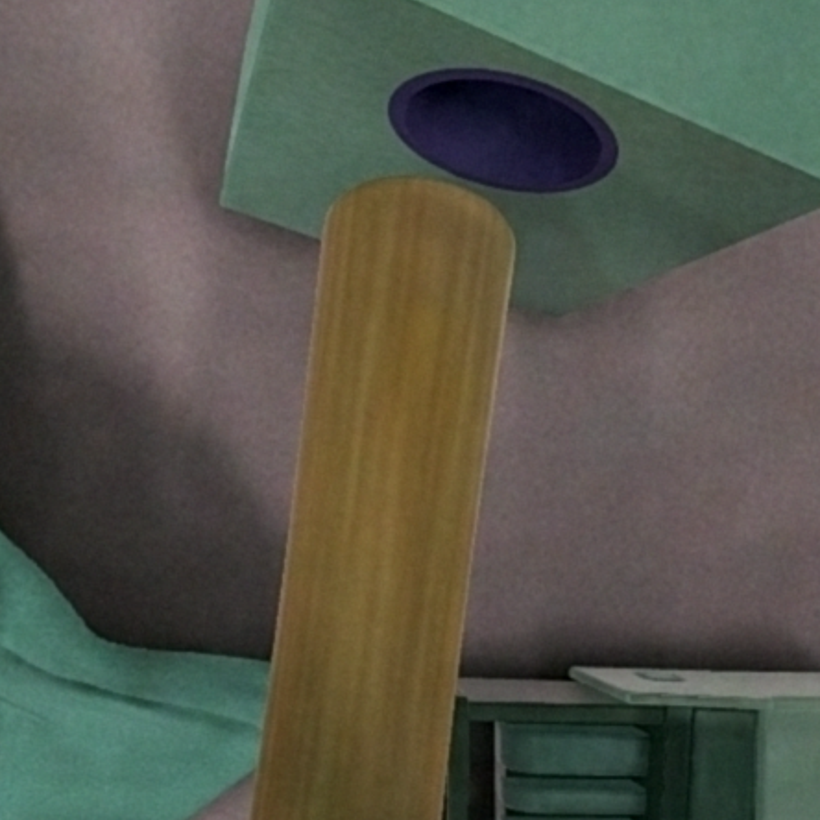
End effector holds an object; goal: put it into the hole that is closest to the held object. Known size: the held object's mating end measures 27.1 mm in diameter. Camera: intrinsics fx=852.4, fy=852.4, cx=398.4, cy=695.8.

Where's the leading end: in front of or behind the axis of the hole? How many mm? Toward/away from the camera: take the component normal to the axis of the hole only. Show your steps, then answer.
Leading end at (421, 229), hole at (501, 138)
Gap along the axis ≈ 14.2 mm
Pushed straight in, it lands at (443, 121)
Its miss has a component of 2.2 px toward the viewer
Scale that way ≈ 3.51 px/mm
Offset = 2.2 / 3.51 = 0.6 mm
Final answer: in front, 0.6 mm
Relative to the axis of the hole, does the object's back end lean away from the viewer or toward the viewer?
toward
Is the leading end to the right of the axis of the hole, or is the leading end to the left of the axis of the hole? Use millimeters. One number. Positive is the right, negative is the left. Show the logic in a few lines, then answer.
Leading end at (421, 229), hole at (501, 138)
Gap along the axis ≈ 14.2 mm
Pushed straight in, it lands at (443, 121)
Its miss has a component of 60.4 px to the left
Scale that way ≈ 7.21 px/mm
Offset = 60.4 / 7.21 = 8.4 mm
Final answer: -8.4
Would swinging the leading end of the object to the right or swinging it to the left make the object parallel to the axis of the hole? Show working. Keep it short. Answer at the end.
Leading end at (421, 229)
50 mm back along its center line: (376, 580)
If it were straight, that would be at (348, 578)
The difference has a component of 28.5 px to the right
At about 6.89 px/mm, that's 28.5 / 6.89 = 4.1 mm
Its back end leans asin(4.1 / 50) = 5° that way, so its leading end points to the left
Final answer: right
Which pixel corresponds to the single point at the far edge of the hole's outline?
(489, 180)
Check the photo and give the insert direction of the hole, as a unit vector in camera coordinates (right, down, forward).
[0.22, -0.96, -0.17]
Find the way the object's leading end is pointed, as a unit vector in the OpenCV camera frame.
[0.13, -0.99, 0.02]
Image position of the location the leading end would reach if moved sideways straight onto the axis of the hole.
(478, 245)
